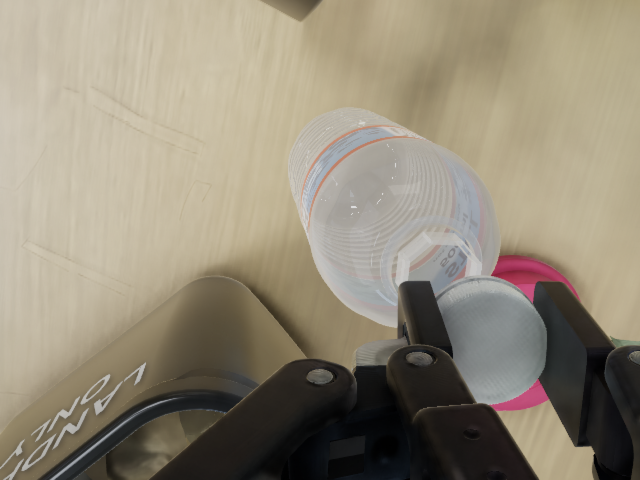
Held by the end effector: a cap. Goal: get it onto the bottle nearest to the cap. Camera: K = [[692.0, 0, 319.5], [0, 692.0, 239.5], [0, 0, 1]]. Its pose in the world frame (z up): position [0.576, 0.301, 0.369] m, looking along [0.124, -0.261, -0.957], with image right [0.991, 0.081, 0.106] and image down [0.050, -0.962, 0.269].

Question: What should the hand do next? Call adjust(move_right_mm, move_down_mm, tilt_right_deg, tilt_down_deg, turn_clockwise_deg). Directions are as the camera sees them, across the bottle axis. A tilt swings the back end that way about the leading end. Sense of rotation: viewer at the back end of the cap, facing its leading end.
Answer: adjust(-2.1, -5.1, 8, 5, 0)
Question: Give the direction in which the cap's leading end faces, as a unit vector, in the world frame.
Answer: [0.14, -0.07, -0.99]
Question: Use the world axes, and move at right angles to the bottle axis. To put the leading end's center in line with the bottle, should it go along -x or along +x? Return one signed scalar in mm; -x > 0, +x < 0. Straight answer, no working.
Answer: 2.5
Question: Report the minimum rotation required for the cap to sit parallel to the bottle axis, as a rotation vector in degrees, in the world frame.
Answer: [4, 8, 0]
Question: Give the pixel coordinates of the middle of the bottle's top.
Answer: (441, 278)
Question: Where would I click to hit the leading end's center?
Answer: (478, 332)
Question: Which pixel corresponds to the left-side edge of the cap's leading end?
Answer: (419, 332)
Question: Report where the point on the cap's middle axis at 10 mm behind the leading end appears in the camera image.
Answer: (487, 346)
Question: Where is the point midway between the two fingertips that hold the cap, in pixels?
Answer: (478, 317)
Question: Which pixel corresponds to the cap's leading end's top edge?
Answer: (481, 274)
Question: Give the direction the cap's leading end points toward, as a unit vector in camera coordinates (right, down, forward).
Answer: [0.03, -0.19, 0.98]
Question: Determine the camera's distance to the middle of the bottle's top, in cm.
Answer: 19.6 cm
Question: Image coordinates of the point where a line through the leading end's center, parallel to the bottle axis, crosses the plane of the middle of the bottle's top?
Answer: (448, 295)
